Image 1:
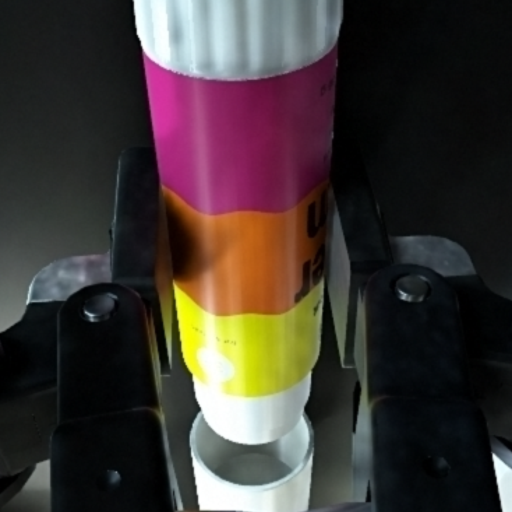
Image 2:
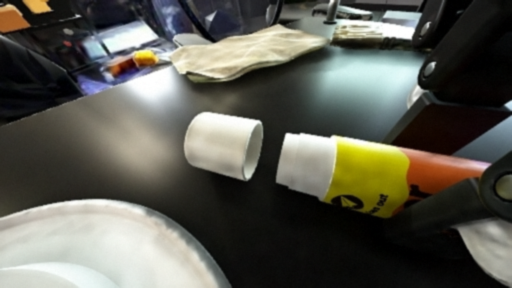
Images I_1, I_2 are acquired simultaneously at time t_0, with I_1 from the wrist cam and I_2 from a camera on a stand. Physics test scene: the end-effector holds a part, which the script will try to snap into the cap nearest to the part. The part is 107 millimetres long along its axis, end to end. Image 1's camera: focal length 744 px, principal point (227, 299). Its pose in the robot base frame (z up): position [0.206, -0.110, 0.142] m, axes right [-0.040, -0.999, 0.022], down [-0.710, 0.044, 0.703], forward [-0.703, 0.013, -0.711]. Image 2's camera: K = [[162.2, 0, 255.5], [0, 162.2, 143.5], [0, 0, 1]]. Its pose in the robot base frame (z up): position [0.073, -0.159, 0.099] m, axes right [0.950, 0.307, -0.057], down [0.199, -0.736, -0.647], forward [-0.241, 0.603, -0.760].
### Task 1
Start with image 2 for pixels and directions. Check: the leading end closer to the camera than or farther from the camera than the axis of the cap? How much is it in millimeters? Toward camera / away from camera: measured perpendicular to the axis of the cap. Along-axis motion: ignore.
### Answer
0.4 mm closer

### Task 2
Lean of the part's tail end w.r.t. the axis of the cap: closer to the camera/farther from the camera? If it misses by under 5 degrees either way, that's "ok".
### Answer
ok

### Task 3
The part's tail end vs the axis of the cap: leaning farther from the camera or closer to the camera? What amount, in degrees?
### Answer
1 degree farther
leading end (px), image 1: (253, 402)
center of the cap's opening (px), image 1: (251, 435)
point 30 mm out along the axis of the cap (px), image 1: (249, 354)
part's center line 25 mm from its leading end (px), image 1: (250, 328)
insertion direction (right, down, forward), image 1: [0.04, 0.71, 0.70]
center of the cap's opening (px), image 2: (254, 150)
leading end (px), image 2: (280, 157)
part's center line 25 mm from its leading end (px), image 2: (336, 169)
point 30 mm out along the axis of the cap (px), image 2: (316, 164)
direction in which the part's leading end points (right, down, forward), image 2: [-0.95, -0.20, 0.23]
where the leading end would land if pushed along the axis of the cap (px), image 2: (253, 151)
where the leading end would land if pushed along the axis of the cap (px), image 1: (253, 436)

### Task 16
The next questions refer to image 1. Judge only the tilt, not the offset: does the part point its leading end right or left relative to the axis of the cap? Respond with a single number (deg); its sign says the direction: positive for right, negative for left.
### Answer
0

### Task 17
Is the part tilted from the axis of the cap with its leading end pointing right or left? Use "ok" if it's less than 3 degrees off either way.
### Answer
ok
